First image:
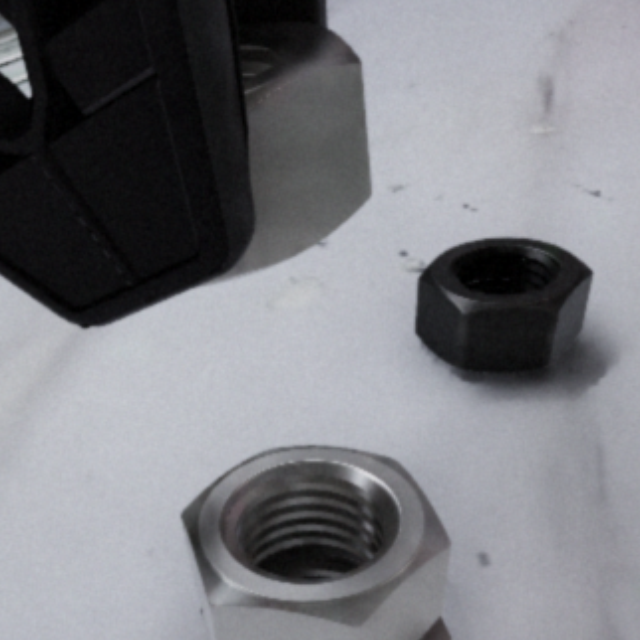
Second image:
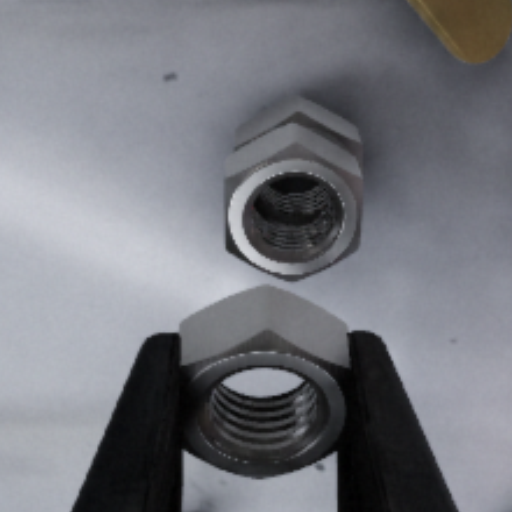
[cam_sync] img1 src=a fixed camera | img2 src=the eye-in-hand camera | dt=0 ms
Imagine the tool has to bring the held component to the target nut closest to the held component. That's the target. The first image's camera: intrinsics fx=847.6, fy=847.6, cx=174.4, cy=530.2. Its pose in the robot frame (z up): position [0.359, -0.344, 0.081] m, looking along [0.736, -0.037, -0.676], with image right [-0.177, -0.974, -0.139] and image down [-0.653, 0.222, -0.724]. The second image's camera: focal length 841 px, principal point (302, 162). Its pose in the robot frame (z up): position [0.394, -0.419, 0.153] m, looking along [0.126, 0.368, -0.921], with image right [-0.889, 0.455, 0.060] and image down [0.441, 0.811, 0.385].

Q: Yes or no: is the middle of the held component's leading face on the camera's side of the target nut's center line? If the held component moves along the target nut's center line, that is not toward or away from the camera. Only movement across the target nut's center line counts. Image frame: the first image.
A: no
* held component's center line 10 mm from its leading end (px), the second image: (263, 404)
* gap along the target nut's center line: 26.5 mm
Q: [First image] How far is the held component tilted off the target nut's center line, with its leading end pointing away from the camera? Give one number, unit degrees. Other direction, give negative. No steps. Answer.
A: -1.9
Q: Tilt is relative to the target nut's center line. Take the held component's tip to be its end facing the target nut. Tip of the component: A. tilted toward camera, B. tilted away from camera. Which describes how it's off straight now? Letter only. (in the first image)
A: A
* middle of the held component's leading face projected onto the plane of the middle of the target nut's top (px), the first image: (240, 471)
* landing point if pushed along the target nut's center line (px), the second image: (260, 262)
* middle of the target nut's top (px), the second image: (293, 218)
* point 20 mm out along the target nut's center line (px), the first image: (302, 334)
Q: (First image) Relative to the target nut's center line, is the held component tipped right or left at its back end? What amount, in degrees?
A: left, 5.3°
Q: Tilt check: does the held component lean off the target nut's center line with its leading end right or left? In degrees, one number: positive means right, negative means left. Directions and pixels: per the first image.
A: 5.3
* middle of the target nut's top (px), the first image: (310, 515)
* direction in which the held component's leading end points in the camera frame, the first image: [0.23, 0.74, 0.64]
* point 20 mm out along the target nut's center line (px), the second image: (299, 278)
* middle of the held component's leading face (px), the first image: (212, 226)
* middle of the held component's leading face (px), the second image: (262, 354)
